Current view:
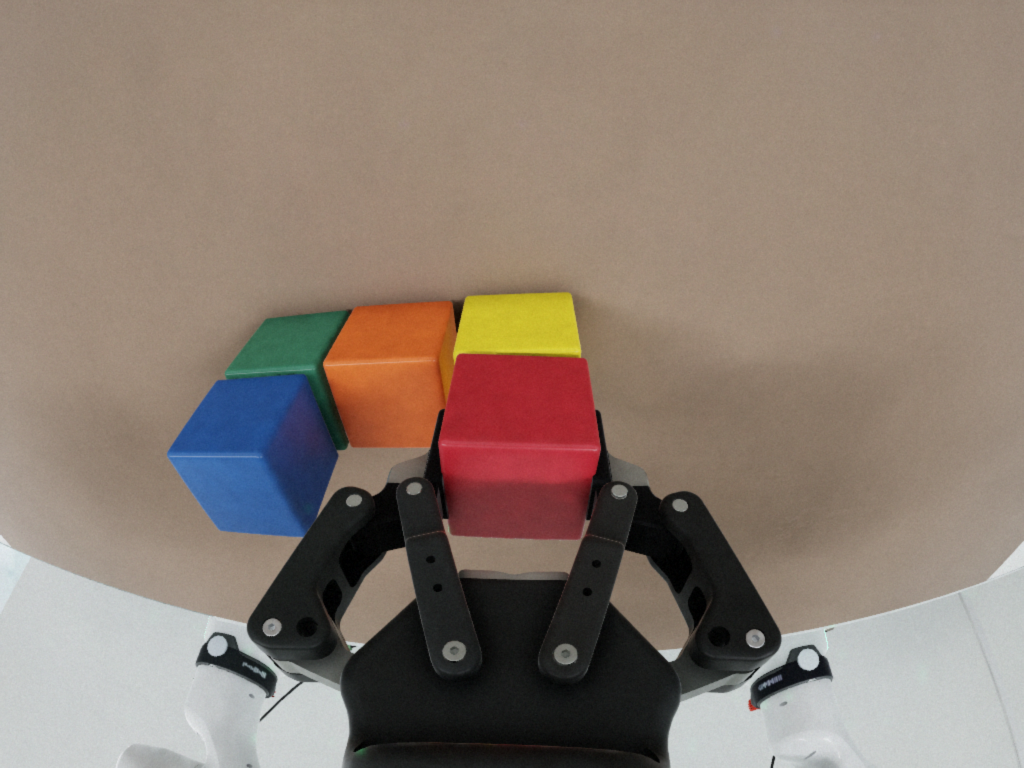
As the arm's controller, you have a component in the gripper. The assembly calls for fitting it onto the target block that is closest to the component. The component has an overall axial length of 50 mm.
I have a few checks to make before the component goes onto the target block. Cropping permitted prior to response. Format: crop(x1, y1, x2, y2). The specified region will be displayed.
crop(390, 270, 640, 520)
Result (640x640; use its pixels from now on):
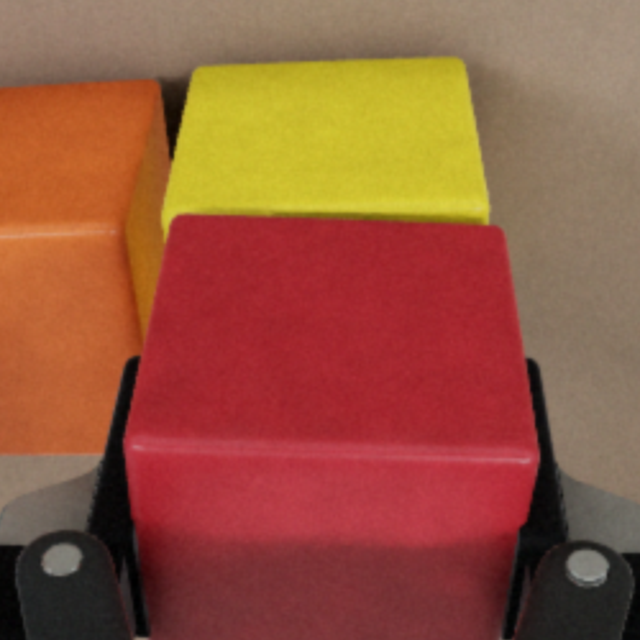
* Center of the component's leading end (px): (333, 343)
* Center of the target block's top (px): (331, 337)
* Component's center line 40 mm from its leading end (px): (327, 531)
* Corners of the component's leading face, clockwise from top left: (171, 207), (505, 220), (471, 458), (184, 448)
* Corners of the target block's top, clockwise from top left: (159, 213), (490, 203), (480, 443), (195, 450)
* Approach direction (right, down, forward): [0.02, -0.61, 0.80]
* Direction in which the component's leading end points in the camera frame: [0.03, -0.60, 0.80]
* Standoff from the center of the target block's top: 2 mm
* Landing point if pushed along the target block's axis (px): (333, 335)
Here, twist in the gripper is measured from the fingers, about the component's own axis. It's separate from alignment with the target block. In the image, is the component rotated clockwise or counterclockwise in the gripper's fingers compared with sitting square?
clockwise
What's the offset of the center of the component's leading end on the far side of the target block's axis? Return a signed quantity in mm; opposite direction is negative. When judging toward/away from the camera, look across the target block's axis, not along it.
0
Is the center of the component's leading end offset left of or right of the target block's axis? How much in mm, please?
0 mm
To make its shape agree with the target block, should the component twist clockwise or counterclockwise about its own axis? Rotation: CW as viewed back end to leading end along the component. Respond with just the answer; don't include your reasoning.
Counterclockwise
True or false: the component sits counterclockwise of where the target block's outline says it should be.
False.
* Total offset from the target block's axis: 0 mm
